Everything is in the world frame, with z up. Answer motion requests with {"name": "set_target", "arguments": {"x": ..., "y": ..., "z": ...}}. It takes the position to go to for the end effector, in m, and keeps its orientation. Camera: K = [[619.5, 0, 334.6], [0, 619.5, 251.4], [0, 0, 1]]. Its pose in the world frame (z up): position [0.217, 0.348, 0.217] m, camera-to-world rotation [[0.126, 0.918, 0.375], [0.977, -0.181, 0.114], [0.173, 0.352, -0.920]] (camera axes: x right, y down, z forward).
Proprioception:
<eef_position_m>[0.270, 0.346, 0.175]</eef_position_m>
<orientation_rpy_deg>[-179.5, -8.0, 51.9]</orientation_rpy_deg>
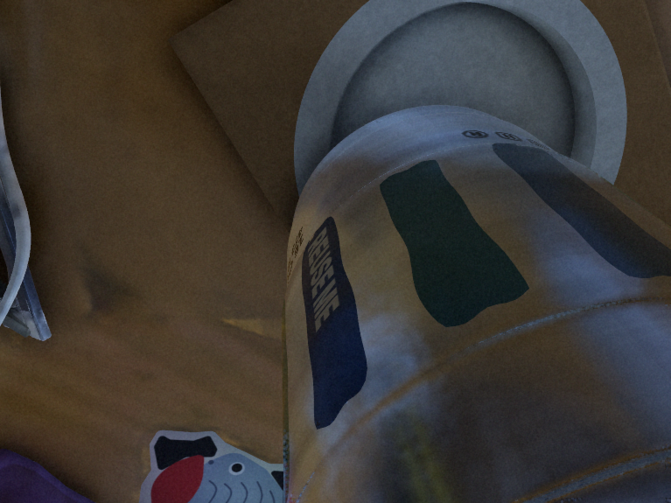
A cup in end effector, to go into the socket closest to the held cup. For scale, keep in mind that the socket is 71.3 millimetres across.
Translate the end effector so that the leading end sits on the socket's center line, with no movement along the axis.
{"name": "set_target", "arguments": {"x": 0.254, "y": 0.361, "z": 0.175}}
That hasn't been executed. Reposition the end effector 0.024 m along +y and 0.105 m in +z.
{"name": "set_target", "arguments": {"x": 0.270, "y": 0.370, "z": 0.280}}
